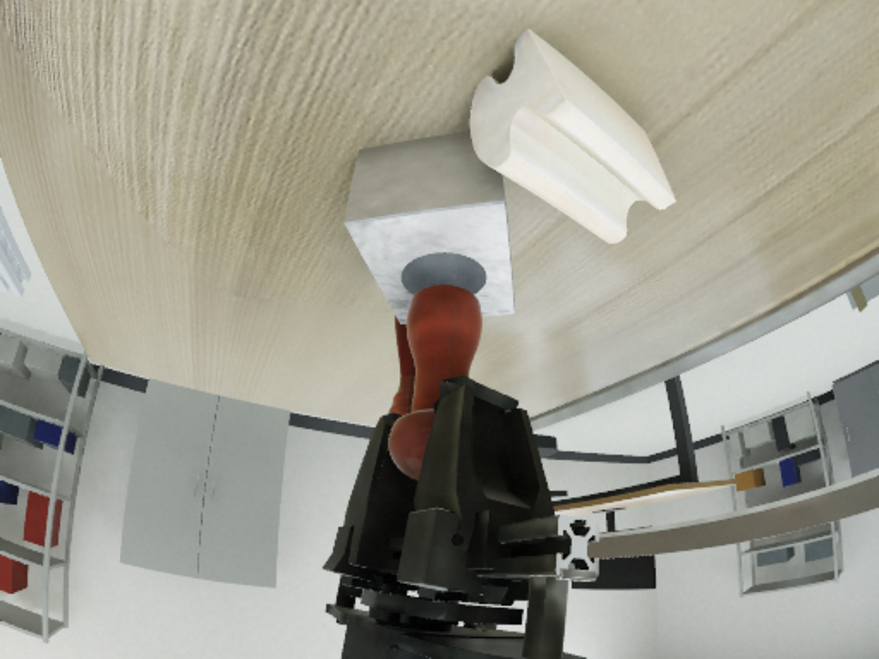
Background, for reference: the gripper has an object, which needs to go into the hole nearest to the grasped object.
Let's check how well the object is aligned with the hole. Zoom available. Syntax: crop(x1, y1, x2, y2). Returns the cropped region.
crop(340, 220, 560, 440)
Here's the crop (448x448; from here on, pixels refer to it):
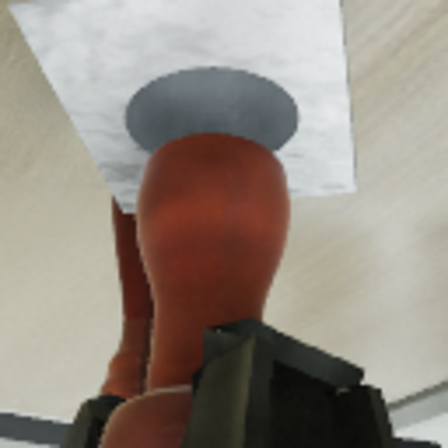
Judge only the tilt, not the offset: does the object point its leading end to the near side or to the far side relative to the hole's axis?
far side
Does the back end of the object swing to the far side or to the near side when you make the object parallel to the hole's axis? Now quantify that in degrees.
far side, 4.7°
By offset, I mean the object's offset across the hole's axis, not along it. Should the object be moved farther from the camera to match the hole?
No
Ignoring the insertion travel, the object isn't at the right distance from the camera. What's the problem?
It's too far from the camera.
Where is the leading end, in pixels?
(214, 175)
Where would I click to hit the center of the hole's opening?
(211, 121)
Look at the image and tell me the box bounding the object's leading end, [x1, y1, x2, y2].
[142, 129, 287, 215]
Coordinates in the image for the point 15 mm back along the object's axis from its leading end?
(211, 255)
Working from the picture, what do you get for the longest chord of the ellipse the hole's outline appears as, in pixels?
175 px
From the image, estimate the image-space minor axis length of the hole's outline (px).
100 px
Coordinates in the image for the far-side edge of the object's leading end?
(214, 215)
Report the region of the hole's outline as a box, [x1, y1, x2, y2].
[124, 66, 298, 167]
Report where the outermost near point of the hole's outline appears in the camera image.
(211, 66)
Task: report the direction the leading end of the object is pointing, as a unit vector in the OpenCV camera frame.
[0.04, -0.84, 0.54]
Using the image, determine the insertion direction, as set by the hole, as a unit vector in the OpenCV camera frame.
[0.00, -0.88, 0.47]
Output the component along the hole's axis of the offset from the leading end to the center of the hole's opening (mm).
4.2 mm
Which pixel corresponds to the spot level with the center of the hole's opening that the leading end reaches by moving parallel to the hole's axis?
(214, 153)
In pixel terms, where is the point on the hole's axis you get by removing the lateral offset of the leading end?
(211, 144)
